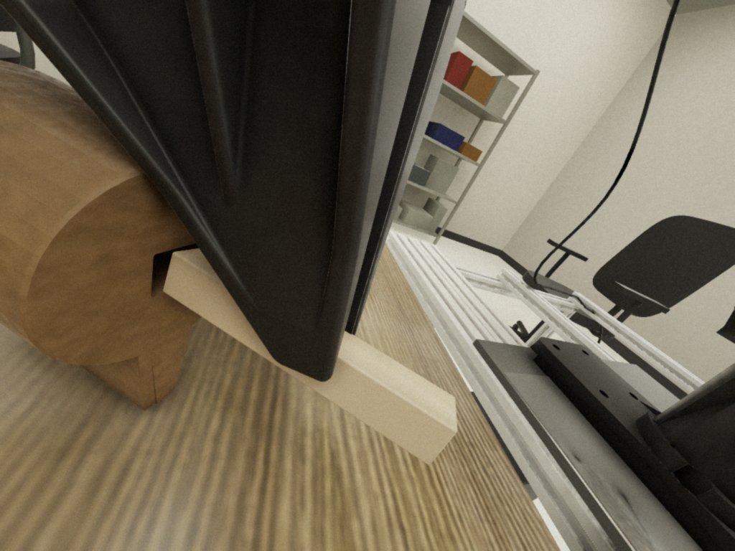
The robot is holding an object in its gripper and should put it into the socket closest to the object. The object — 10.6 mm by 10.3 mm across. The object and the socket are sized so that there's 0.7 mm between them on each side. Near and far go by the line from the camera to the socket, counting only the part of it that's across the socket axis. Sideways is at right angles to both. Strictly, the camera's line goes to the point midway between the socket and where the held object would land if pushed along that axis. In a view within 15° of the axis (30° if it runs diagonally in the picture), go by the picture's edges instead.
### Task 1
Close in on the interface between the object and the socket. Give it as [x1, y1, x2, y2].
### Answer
[130, 220, 270, 360]
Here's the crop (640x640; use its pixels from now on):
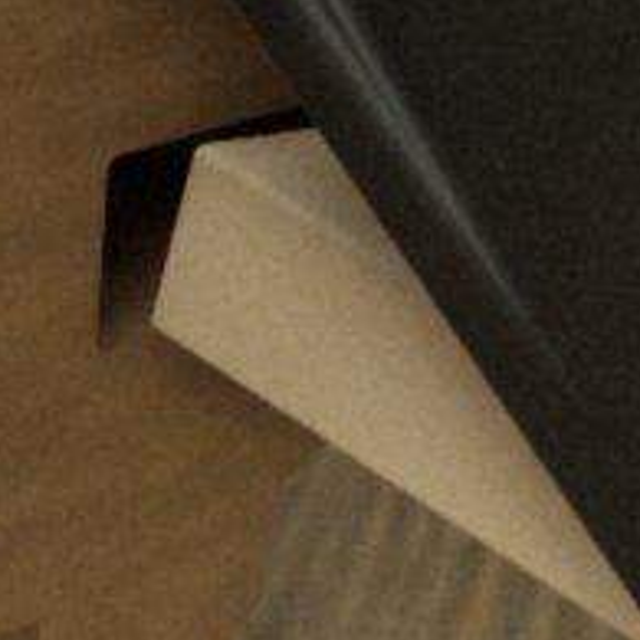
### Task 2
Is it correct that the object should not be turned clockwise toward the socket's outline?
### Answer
Yes
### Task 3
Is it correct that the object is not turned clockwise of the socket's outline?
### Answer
No
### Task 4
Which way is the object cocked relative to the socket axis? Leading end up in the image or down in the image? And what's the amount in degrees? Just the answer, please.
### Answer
Up, 1°
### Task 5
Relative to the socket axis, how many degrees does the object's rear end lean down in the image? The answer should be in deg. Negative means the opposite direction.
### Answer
1
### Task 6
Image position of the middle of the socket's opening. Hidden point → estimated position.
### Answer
(213, 222)
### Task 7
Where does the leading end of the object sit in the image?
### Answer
(261, 217)
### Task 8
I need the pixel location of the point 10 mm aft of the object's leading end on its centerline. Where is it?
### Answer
(415, 315)
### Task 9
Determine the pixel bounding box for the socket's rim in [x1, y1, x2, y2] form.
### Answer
[95, 99, 322, 355]
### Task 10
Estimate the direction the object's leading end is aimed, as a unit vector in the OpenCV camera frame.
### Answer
[-0.86, -0.50, 0.12]
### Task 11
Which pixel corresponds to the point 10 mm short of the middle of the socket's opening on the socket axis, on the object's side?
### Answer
(367, 318)
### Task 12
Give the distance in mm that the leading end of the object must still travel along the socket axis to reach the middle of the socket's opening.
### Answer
2.3 mm
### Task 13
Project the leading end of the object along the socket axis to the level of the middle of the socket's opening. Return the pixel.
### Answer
(227, 196)
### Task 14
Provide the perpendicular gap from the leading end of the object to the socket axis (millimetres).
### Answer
1.6 mm
